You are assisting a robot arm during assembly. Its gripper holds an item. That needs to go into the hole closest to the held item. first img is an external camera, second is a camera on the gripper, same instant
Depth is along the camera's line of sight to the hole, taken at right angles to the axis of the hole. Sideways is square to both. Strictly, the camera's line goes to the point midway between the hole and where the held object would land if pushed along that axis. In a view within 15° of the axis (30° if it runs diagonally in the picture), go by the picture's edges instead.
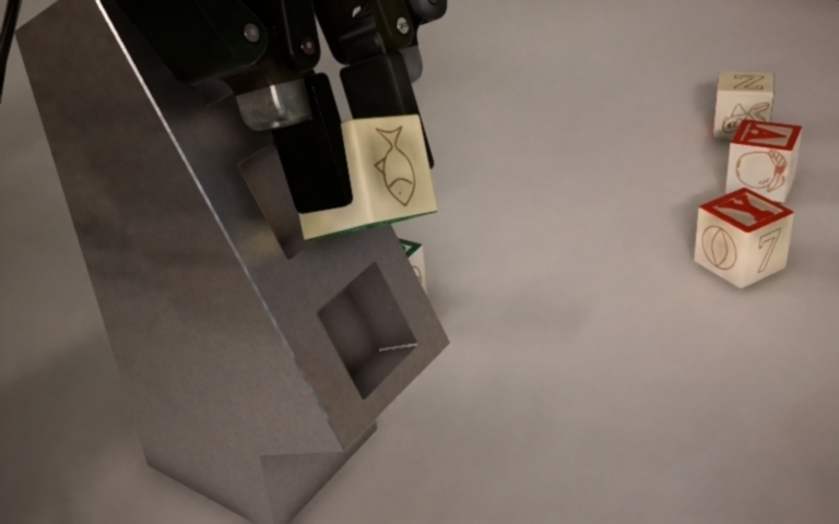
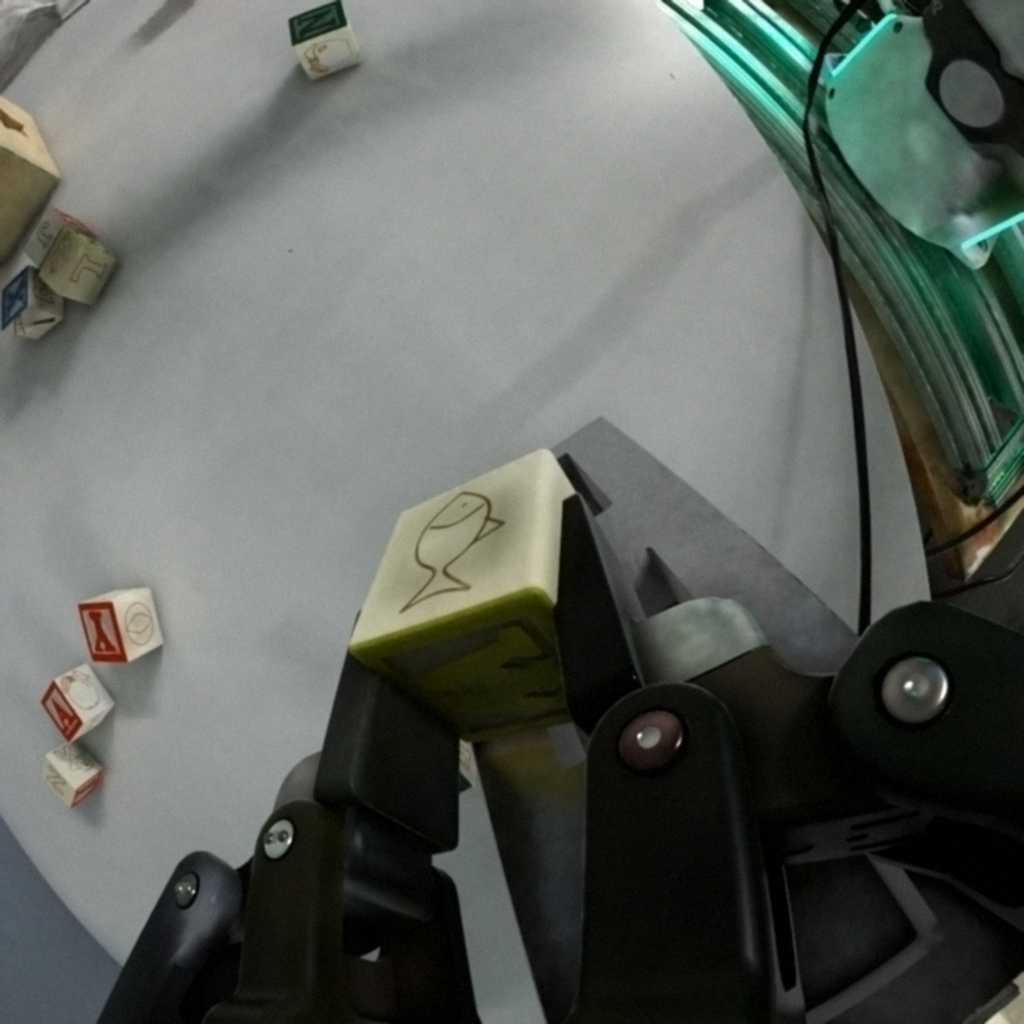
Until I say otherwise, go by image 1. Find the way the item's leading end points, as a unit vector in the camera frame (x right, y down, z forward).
[-0.72, 0.14, 0.68]

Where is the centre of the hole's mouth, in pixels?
(296, 189)

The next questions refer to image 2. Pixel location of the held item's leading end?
(548, 655)

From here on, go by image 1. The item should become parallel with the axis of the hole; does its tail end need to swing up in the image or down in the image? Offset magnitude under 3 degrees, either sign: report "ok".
ok

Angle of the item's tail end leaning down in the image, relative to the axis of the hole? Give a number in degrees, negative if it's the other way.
+1

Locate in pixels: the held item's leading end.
(328, 187)

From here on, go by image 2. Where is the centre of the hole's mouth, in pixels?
(613, 647)

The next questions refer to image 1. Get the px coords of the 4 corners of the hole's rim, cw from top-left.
(235, 162), (304, 121), (351, 213), (288, 260)

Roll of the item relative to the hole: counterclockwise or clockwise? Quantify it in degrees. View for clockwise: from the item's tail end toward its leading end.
21 degrees clockwise

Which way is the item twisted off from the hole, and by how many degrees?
Clockwise, 21°

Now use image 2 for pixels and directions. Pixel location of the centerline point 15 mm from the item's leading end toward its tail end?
(505, 603)

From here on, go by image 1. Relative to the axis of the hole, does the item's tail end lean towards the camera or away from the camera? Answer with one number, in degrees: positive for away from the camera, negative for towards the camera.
-1

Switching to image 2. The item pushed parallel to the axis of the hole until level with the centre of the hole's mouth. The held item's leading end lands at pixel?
(553, 660)

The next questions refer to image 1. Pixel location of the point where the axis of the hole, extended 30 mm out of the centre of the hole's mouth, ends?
(364, 166)

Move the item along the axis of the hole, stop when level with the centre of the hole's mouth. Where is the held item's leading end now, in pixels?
(324, 188)

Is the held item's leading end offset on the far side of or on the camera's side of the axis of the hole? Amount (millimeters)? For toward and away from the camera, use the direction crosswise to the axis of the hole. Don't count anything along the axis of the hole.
11 mm to the far side

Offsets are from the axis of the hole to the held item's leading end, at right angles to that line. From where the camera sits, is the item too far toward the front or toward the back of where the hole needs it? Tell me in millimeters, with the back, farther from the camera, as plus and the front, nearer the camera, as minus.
+11 mm

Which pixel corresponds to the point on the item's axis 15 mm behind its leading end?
(361, 177)

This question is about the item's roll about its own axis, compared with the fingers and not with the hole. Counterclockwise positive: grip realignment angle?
+11°

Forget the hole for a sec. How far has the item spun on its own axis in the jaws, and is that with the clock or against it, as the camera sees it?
11 degrees with the clock

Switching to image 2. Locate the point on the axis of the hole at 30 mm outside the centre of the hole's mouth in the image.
(526, 526)

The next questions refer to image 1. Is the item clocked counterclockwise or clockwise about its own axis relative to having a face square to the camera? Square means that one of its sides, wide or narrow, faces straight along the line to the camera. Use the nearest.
Clockwise
